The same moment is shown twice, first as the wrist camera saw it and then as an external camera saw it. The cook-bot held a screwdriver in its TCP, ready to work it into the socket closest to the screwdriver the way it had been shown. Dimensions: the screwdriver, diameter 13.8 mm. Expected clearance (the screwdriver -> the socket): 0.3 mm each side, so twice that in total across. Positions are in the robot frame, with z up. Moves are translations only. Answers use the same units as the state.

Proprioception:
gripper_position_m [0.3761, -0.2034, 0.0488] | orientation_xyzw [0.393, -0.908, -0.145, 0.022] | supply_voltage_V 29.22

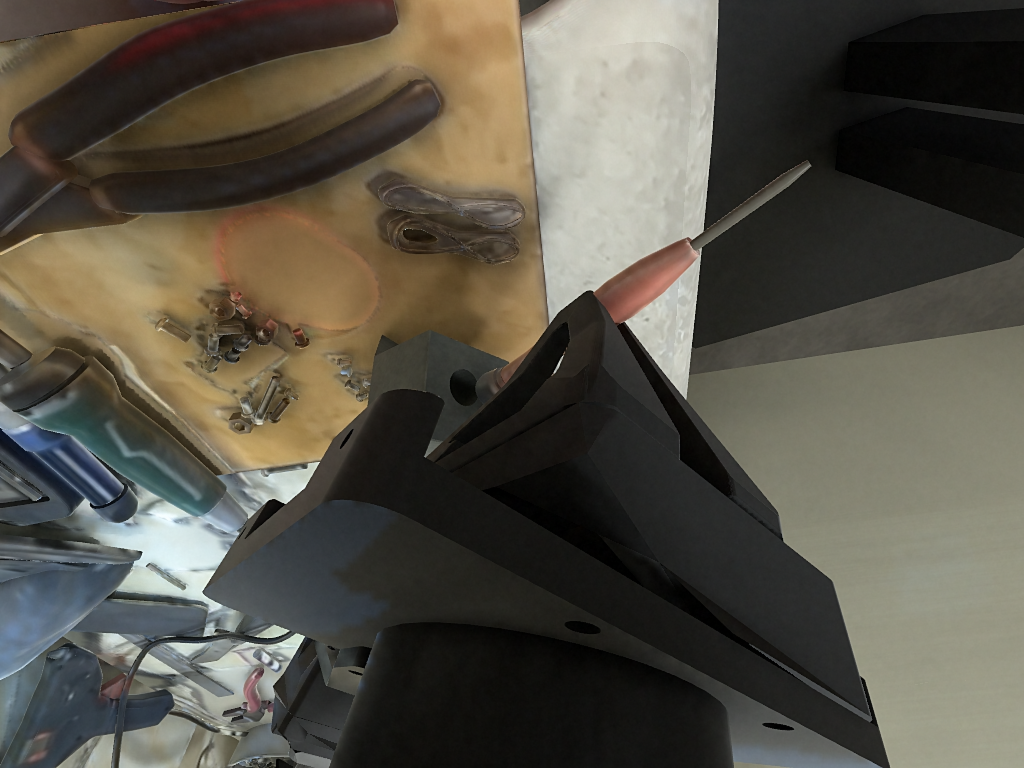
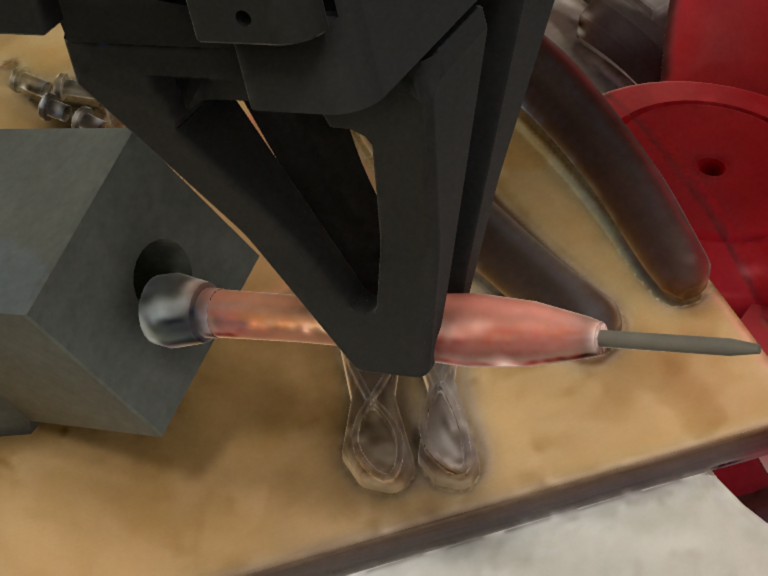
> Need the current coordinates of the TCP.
[0.3761, -0.2034, 0.0488]
